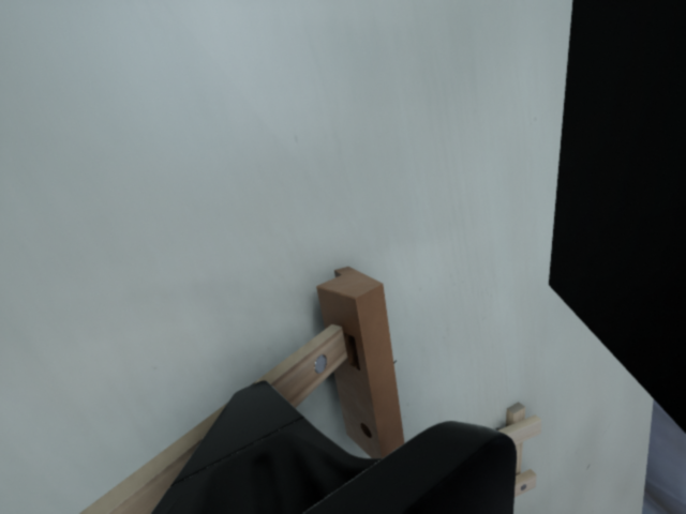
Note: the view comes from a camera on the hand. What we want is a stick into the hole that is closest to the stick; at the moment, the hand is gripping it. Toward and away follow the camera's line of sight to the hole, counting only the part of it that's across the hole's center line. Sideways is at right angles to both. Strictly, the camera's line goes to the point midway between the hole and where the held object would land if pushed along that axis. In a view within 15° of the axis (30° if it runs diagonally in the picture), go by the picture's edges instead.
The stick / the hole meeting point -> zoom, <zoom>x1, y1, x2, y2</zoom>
<zoom>250, 270, 400, 420</zoom>
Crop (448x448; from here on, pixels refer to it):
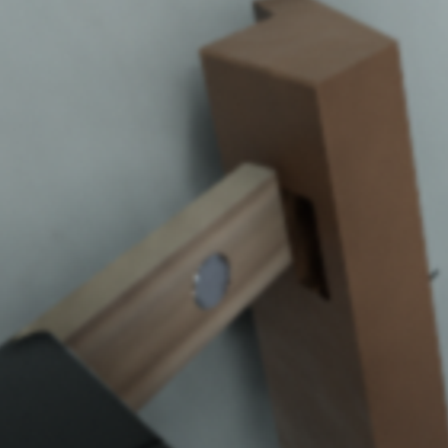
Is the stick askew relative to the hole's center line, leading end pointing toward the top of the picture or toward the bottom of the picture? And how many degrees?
7° up
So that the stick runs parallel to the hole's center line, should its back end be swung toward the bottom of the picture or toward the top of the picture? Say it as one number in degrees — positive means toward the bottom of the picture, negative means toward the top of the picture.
-7
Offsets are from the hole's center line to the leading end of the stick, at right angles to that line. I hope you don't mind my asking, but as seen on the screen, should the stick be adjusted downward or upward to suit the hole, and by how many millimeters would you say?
Downward, 7.5 mm
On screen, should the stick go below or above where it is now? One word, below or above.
below
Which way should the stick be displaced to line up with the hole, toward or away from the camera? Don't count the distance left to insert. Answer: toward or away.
toward
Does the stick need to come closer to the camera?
Yes.
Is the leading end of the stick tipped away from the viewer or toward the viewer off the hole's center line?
Away
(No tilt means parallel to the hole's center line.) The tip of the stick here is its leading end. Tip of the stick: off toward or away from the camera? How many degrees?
Away, 9°
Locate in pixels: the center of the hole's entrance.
(304, 243)
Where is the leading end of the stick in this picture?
(269, 211)
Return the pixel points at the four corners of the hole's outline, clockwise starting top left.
(279, 185), (312, 201), (330, 302), (297, 282)
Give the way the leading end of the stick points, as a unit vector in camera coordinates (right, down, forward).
[0.61, -0.28, 0.74]
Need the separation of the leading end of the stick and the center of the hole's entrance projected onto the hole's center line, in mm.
1.5
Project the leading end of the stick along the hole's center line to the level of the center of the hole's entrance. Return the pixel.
(275, 207)
